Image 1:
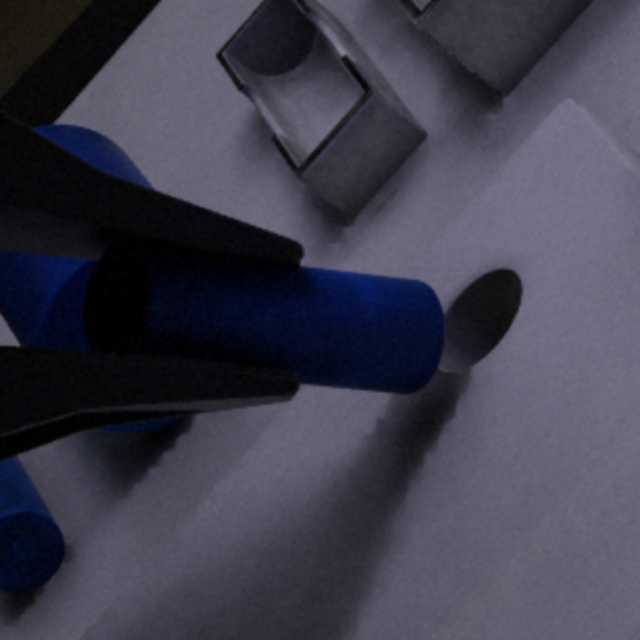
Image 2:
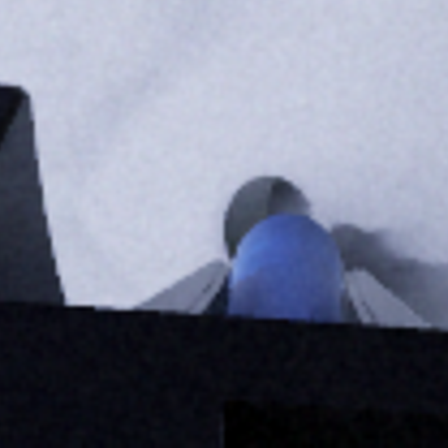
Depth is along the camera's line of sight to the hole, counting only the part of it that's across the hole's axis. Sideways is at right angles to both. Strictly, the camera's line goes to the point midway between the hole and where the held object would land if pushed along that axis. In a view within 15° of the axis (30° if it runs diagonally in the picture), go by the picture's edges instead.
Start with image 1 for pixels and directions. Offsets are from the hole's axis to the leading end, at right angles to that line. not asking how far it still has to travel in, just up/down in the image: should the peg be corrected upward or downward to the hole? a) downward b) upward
b
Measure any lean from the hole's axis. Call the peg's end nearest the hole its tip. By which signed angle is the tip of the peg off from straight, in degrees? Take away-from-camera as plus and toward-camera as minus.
+12°
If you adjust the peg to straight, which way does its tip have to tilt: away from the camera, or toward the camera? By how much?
Toward the camera, 12 degrees
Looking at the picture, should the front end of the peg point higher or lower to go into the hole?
lower
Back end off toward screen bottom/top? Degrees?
Toward screen bottom, 24°
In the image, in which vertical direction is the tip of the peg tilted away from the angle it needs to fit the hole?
Up
